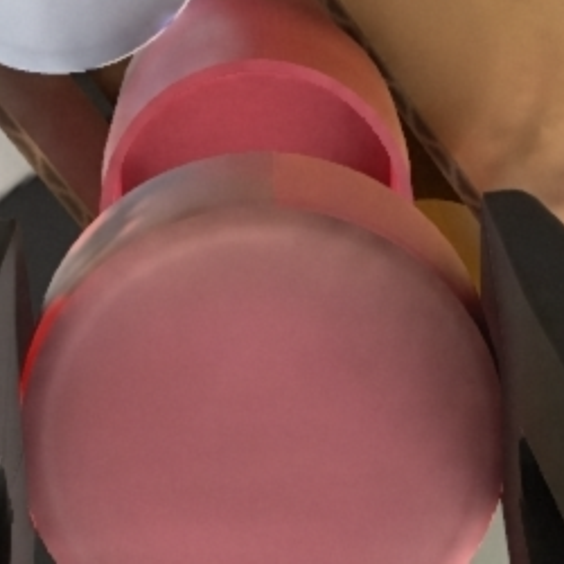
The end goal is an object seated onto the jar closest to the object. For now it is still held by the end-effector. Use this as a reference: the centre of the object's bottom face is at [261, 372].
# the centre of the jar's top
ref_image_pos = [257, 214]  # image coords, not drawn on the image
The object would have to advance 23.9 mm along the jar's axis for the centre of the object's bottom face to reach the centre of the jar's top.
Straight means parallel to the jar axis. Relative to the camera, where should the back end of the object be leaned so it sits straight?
Toward the camera

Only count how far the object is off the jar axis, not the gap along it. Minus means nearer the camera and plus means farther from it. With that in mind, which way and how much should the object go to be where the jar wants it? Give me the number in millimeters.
-2.3 mm

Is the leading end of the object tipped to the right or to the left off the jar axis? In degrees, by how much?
0 deg

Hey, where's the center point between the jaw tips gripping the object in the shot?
[255, 279]

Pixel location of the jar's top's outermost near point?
[252, 58]

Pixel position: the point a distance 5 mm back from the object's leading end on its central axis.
[262, 411]

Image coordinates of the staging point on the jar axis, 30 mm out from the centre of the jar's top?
[261, 378]

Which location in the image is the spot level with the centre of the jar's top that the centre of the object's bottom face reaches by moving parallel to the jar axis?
[258, 243]

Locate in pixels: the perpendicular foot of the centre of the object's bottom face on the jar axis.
[260, 338]

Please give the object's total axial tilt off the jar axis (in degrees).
3
